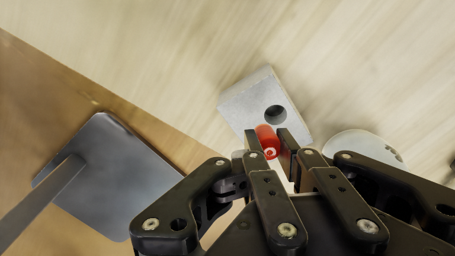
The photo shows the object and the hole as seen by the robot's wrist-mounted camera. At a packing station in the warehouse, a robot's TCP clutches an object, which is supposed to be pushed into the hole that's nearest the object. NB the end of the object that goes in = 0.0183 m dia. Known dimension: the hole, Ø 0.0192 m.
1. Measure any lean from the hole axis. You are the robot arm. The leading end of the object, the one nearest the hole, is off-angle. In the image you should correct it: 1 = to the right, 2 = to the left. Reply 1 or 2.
1

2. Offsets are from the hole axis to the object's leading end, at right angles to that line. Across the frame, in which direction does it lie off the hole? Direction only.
left
